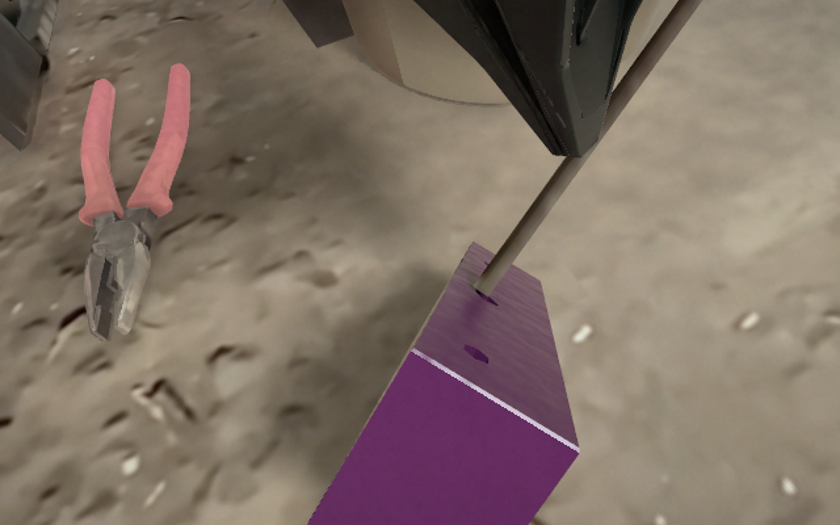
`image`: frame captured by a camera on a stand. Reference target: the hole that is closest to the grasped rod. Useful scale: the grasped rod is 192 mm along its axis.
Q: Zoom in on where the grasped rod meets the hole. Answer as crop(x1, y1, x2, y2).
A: crop(390, 170, 560, 340)
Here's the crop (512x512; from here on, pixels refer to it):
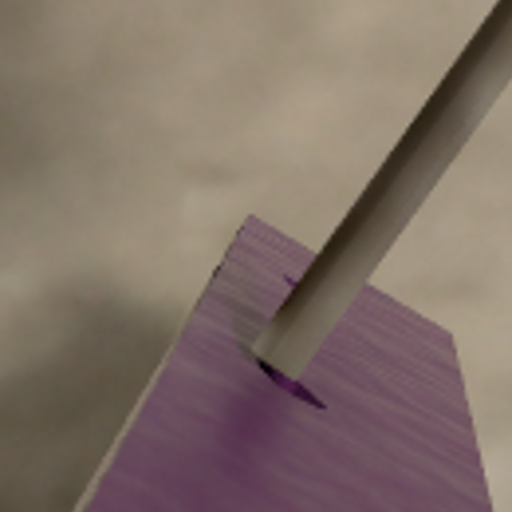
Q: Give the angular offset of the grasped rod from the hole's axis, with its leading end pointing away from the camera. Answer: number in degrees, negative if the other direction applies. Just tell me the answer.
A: -7
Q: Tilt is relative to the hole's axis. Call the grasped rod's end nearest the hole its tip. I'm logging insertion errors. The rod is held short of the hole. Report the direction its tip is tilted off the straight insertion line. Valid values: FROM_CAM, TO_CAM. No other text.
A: TO_CAM
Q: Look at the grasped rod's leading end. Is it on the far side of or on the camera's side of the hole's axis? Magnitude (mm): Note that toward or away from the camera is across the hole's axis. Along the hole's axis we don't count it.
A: camera's side, 1.4 mm
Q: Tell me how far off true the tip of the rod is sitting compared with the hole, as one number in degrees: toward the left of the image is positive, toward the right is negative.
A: 4°
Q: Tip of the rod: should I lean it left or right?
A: Right.
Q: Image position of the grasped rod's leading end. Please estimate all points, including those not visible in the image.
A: [269, 362]
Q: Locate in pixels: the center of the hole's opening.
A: [293, 386]
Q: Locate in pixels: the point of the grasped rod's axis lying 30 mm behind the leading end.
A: [485, 62]
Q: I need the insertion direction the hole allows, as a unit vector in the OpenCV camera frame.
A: [-0.49, 0.84, 0.22]
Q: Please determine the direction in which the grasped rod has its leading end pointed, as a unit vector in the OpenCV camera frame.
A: [-0.57, 0.81, 0.11]
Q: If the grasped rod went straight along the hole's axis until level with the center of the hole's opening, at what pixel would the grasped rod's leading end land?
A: [263, 372]
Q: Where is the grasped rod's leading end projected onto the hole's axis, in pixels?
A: [299, 377]
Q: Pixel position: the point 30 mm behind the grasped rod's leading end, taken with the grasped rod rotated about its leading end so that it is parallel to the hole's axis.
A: [462, 44]
